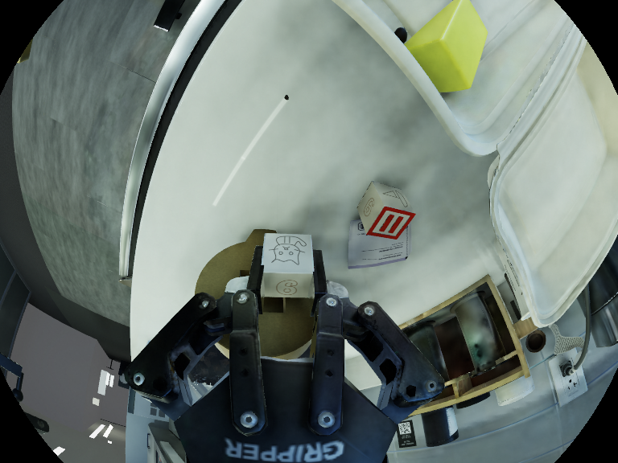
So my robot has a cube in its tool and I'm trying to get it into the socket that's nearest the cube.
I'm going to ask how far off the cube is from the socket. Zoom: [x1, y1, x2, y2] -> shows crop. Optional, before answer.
[190, 210, 340, 360]
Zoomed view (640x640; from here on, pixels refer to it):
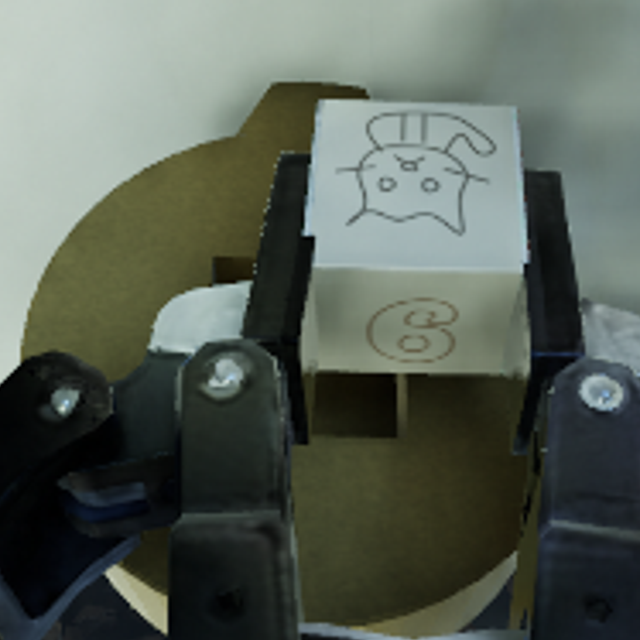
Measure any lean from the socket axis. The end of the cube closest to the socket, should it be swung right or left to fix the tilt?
It should be swung left.
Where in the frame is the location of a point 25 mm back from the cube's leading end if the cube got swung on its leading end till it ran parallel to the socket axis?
[426, 198]
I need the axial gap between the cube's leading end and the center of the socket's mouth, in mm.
10.6 mm
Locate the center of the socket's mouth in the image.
[304, 344]
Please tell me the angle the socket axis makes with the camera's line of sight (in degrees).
29 degrees
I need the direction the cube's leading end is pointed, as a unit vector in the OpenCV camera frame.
[-0.10, 0.69, 0.72]
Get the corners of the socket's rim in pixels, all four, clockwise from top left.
[213, 256], [402, 265], [407, 438], [195, 430]
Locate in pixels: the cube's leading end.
[410, 293]
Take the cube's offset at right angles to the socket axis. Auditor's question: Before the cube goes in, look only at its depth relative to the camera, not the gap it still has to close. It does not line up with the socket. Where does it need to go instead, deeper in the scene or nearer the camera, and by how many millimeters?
Nearer the camera, 5.3 mm
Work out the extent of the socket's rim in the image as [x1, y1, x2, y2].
[195, 256, 407, 438]
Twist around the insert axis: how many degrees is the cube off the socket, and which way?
2°, clockwise
